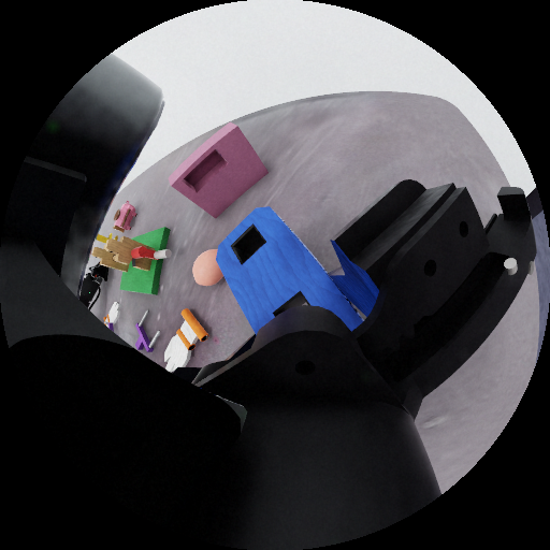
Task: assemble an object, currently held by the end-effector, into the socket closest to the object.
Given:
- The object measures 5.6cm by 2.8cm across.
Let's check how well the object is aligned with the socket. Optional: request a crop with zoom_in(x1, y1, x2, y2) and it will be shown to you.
zoom_in(90, 80, 360, 350)
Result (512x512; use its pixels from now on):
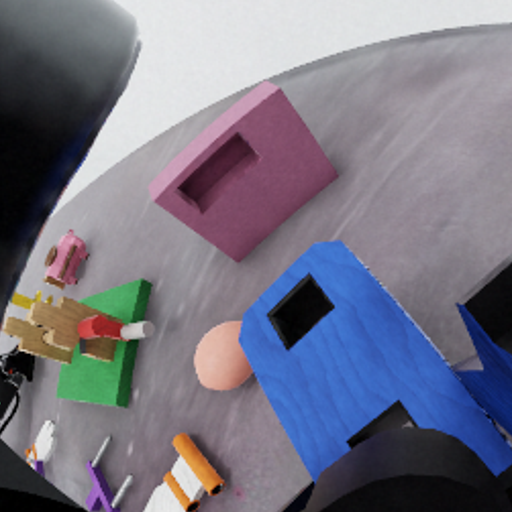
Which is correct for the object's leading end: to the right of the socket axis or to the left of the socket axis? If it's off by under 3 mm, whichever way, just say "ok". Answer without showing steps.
left
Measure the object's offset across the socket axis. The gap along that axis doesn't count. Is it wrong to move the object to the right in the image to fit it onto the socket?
No
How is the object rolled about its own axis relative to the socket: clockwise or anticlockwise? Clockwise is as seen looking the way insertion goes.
anticlockwise
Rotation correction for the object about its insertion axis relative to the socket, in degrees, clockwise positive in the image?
+5.3
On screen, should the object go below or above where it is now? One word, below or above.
below
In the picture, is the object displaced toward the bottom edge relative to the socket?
No
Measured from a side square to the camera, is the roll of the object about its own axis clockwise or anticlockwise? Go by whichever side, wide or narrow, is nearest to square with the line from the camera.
anticlockwise
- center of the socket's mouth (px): (218, 174)
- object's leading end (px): (297, 290)
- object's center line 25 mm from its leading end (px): (325, 332)
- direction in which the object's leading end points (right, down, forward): [-0.52, -0.75, 0.40]
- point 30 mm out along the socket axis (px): (232, 191)
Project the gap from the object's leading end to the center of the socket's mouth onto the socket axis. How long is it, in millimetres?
Can't tell exactly from this far: roughly 112 to 140 mm. A closer look would settle it.
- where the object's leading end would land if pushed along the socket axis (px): (208, 168)
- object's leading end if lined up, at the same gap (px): (310, 296)
